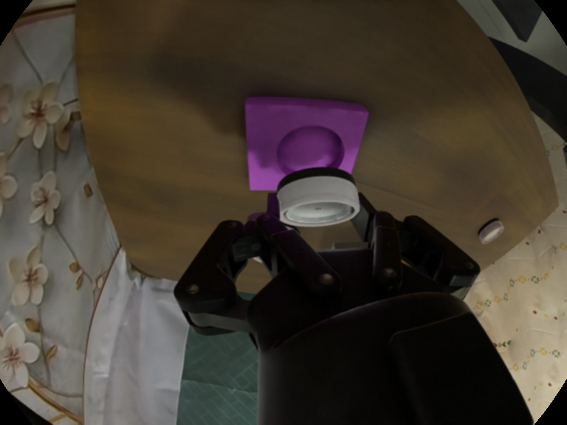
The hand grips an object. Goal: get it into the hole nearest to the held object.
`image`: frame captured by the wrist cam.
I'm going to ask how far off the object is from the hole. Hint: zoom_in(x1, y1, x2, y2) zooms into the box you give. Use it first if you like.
zoom_in(200, 100, 380, 280)
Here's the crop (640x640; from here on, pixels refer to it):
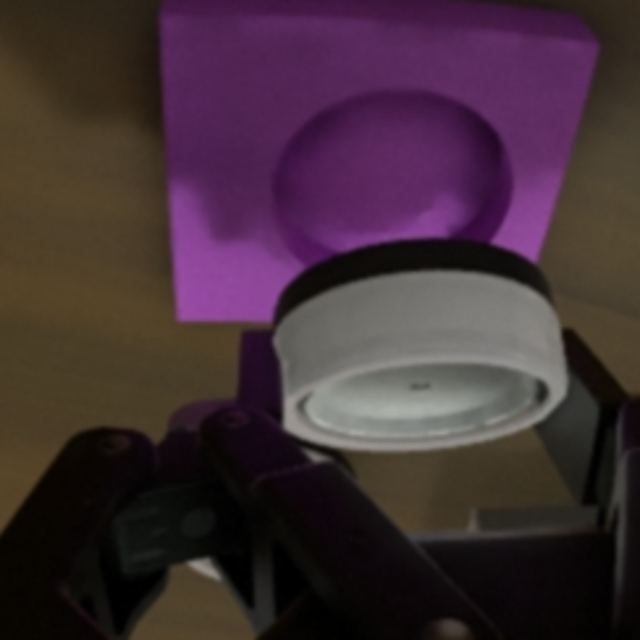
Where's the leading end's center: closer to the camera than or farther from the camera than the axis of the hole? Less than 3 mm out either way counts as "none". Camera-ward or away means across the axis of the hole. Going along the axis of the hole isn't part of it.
none
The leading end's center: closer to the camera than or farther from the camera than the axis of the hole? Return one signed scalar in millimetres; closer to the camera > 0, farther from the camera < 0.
1
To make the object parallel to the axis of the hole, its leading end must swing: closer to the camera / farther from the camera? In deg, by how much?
21 degrees farther
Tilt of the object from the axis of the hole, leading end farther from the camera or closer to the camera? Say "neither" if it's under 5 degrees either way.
Closer
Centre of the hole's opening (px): [392, 197]
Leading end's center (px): [412, 306]
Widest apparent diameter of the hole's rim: 246 px
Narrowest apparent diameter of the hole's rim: 199 px
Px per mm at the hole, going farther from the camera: 3.3
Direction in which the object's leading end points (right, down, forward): [-0.03, -0.94, 0.33]
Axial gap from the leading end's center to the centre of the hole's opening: 40 mm
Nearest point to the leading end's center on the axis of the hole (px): [415, 309]
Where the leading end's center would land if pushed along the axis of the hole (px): [390, 194]
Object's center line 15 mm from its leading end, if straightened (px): [422, 359]
